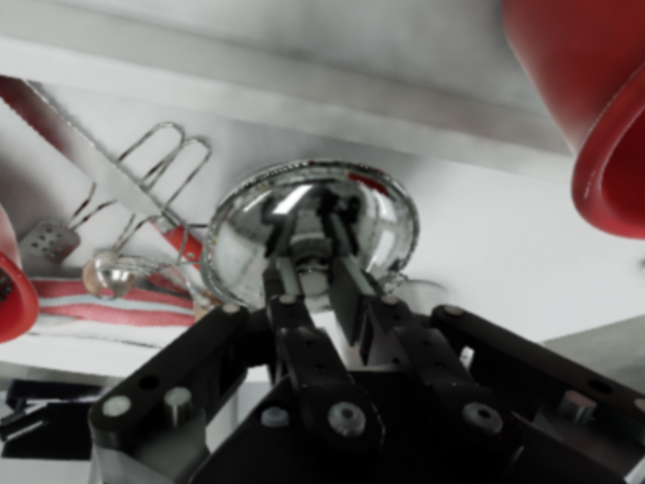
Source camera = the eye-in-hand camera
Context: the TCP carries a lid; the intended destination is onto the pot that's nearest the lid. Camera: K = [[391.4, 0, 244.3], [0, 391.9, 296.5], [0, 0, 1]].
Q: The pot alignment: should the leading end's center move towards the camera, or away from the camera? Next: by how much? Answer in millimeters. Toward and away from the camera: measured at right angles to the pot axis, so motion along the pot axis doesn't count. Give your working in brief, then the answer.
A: Leading end at [308, 250], pot at [293, 273]
Gap along the axis ≈ 8.1 mm
Pushed straight on, it lands at [306, 236]
Its miss has a component of 34.6 px towards the camera
Scale that way ≈ 1.2 px/mm
Offset = 34.6 / 1.2 = 28.8 mm
Answer: Away, 28.8 mm
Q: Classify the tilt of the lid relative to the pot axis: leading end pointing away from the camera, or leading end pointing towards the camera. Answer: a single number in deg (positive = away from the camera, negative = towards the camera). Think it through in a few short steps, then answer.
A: Leading end at [308, 250]
10 mm back along its center line: [310, 266]
If it were straight, that would be at [310, 268]
The difference has a component of 1.6 px towards the camera
At about 1.29 px/mm, that's 1.6 / 1.29 = 1.2 mm
Its rear end leans asin(1.2 / 10) = 7° that way, so its leading end points away from the camera
Answer: +7
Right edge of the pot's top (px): [391, 262]
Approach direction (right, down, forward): [-0.01, -0.86, 0.51]
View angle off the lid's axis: 46 degrees
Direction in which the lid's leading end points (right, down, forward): [0.00, -0.79, 0.62]
